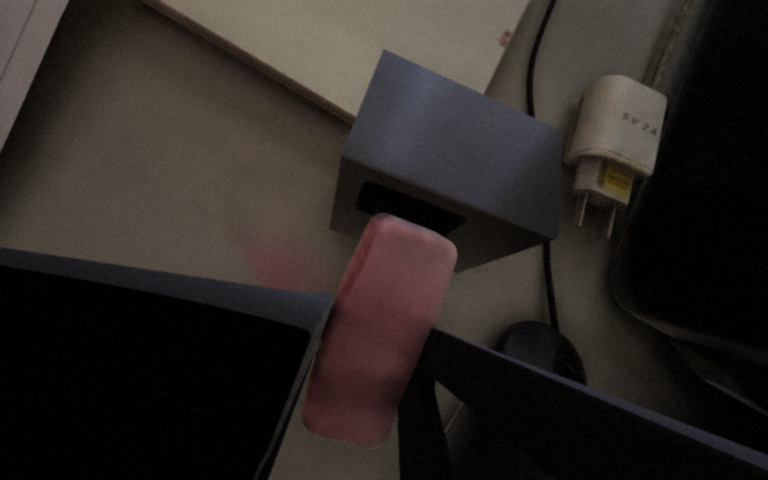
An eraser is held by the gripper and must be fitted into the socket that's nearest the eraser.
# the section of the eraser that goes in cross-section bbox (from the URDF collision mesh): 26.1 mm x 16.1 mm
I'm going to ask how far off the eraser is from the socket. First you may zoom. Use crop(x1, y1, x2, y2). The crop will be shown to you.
crop(240, 30, 690, 480)
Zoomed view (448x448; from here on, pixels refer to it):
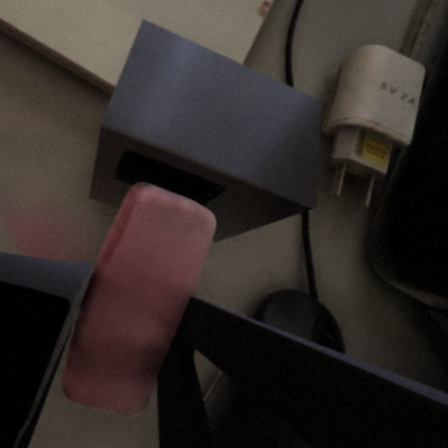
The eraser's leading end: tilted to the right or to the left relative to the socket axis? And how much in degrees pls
6° right
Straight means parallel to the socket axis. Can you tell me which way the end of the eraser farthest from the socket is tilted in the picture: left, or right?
Left
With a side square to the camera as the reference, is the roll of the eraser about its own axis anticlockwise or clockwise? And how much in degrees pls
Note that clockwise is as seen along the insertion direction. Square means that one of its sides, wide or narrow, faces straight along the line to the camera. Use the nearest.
14° clockwise
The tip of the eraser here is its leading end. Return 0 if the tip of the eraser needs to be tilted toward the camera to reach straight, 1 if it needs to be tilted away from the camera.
1
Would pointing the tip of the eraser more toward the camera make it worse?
Yes
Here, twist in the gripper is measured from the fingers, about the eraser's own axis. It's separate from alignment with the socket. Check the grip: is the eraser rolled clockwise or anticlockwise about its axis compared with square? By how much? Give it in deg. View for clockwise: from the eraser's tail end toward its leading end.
1° clockwise
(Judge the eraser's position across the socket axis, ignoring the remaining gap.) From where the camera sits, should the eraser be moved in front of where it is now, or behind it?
behind
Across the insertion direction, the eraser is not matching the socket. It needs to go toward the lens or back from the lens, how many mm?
Back from the lens, 4.5 mm.
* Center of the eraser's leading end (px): (174, 193)
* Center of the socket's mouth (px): (166, 182)
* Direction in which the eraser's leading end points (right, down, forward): [0.34, -0.93, -0.15]
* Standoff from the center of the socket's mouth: 4.8 mm
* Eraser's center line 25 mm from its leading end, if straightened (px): (149, 291)
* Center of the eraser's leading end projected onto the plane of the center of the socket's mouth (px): (178, 177)
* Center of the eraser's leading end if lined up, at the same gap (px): (162, 197)
